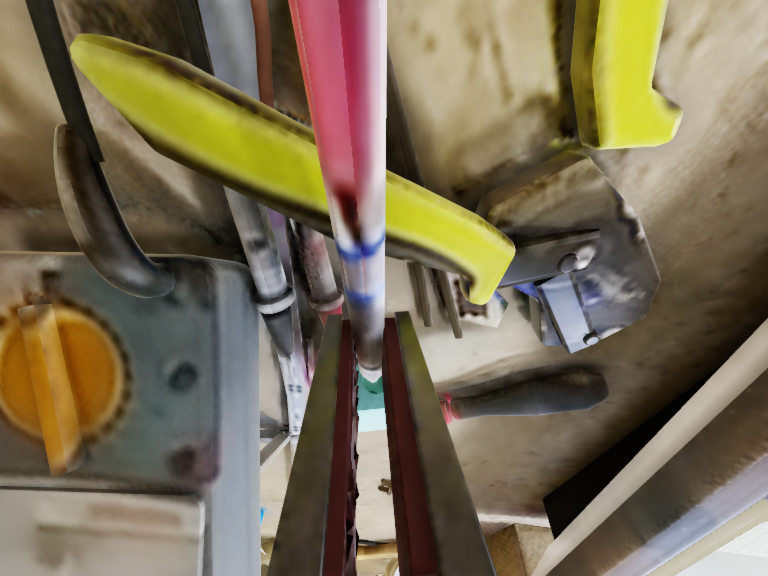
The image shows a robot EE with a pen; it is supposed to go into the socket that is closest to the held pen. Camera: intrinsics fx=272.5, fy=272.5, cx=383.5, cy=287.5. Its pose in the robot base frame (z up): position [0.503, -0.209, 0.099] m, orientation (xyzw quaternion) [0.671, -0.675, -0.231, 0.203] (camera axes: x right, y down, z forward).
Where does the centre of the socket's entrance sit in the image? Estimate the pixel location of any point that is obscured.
(375, 380)

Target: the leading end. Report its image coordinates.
(372, 380)

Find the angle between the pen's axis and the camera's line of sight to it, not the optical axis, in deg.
18

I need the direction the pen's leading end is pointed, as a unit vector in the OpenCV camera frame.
[0.00, 0.60, 0.80]

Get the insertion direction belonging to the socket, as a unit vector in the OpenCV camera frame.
[-0.10, 0.57, 0.81]

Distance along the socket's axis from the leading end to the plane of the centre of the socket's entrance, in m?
0.0059 m

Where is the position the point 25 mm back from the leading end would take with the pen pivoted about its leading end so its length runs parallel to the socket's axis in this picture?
(379, 351)

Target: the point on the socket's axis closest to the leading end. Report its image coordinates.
(377, 375)

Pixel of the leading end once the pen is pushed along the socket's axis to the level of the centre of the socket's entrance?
(371, 385)

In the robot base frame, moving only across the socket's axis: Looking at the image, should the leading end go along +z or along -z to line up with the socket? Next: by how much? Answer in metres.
0.0017 m -z

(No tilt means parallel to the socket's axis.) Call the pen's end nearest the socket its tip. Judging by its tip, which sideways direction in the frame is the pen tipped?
Right

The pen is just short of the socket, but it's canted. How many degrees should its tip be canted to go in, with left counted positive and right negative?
+6°

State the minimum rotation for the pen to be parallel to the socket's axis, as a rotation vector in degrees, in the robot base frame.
[2, -2, -5]

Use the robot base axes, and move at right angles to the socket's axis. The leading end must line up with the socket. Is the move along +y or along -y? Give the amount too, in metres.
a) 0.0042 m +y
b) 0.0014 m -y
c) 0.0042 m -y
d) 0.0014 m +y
b

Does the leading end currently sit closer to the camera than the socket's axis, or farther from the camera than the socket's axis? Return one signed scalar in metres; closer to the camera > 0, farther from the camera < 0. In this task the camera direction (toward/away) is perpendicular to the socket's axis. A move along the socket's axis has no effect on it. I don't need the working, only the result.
0.0020

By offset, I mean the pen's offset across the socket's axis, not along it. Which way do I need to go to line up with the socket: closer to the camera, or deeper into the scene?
Deeper into the scene.

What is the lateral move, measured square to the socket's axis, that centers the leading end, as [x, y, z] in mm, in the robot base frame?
[0.4, -1.4, -1.7]

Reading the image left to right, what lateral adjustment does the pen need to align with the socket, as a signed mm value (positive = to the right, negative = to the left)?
+1.0 mm

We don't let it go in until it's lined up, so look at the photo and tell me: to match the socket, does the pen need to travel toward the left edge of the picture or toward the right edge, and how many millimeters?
Toward the right edge, 1.0 mm
